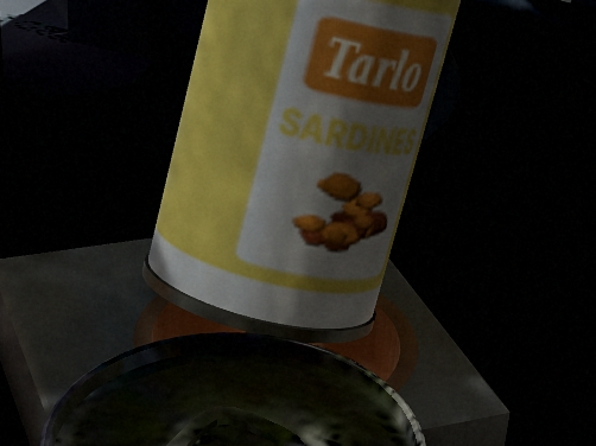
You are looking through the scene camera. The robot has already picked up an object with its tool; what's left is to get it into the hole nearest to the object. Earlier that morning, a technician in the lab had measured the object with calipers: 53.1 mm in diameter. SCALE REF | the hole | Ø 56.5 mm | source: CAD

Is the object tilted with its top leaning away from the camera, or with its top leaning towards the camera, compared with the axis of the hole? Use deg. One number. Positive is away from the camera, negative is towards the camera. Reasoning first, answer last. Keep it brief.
If it were straight, the object would be seen about 57° from end-on
It's seen about 73° from end-on
Its top leans 73 - 57 = 16° away from the camera, so its leading end points towards the camera
Answer: 16

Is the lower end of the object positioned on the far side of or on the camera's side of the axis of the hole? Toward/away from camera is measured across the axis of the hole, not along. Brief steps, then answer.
Leading end at (258,296), hole at (276,338)
Gap along the axis ≈ 10.2 mm
Pushed straight in, it lands at (256,333)
Its miss has a component of 3.8 px away from the camera
Scale that way ≈ 2.49 px/mm
Offset = 3.8 / 2.49 = 1.5 mm
Answer: far side

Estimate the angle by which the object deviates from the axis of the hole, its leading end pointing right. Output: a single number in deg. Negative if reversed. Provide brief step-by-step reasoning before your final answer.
Leading end at (258,296)
50 mm back along its center line: (313,81)
If it were straight, that would be at (268,93)
The difference has a component of 44.5 px right
At about 4.74 px/mm, that's 44.5 / 4.74 = 9.4 mm
Its top leans asin(9.4 / 50) = 11° that way, so its leading end points left
Answer: -11

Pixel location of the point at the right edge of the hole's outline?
(400,344)

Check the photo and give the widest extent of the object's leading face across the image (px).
237

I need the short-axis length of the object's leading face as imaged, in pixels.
70

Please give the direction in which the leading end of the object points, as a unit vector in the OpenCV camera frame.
[-0.25, 0.93, 0.27]
